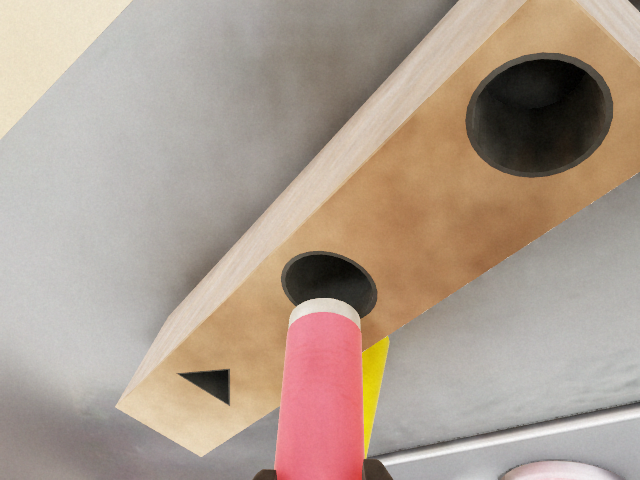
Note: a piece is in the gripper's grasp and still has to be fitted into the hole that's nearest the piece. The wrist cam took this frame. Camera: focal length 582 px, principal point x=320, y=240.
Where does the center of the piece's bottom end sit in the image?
x=324, y=320
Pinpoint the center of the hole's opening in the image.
x=328, y=288
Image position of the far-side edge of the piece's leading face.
x=317, y=342
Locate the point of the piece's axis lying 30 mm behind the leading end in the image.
x=320, y=434
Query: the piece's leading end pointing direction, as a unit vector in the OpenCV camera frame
[0.03, -0.66, 0.75]
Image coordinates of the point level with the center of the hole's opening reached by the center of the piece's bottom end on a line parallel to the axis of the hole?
x=329, y=307
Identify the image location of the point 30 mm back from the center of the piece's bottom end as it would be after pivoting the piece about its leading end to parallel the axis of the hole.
x=290, y=430
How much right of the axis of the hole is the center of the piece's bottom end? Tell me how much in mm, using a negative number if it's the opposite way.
1.5
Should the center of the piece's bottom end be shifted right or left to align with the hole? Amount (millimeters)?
left, 1.5 mm
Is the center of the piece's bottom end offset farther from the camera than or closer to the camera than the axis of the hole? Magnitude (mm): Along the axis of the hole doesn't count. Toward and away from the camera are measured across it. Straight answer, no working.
farther, 6.2 mm
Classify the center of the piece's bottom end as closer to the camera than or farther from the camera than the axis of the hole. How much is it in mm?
farther, 6.2 mm
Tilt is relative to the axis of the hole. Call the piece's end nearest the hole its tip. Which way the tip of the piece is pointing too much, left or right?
It points too much to the left.
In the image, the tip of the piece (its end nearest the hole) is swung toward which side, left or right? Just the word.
left
